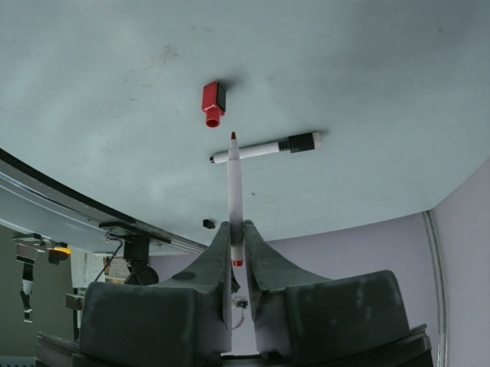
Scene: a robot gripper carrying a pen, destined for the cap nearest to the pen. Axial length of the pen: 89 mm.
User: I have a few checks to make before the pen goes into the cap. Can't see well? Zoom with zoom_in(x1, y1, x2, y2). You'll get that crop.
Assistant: zoom_in(180, 90, 280, 190)
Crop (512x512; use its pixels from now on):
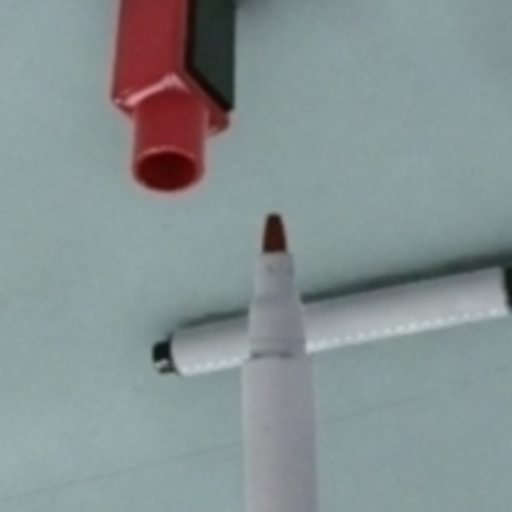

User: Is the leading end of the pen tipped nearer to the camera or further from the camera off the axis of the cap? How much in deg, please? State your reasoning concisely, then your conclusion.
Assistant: If it were straight, the pen would be seen about 51° from end-on
It's seen about 81° from end-on
Its tail end leans 81 - 51 = 30° further from the camera, so its leading end points nearer to the camera
Final answer: 30° nearer

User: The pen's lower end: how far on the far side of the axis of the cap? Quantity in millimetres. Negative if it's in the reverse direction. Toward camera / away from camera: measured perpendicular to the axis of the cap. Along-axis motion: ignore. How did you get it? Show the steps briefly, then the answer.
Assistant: Leading end at x=273, y=213, cap at x=167, y=171
Gap along the axis ≈ 3.6 mm
Pushed straight in, it lands at x=273, y=191
Its miss has a component of 20.2 px further from the camera
Scale that way ≈ 5.14 px/mm
Offset = 20.2 / 5.14 = 3.9 mm
Final answer: +3.9

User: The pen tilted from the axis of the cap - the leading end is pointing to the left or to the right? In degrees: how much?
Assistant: 2° left
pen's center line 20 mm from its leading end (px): x=278, y=372
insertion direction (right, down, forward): [-0.05, -0.90, 0.43]
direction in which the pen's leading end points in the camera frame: [-0.03, -1.00, -0.08]
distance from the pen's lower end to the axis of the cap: 13.7 mm
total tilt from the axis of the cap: 30°
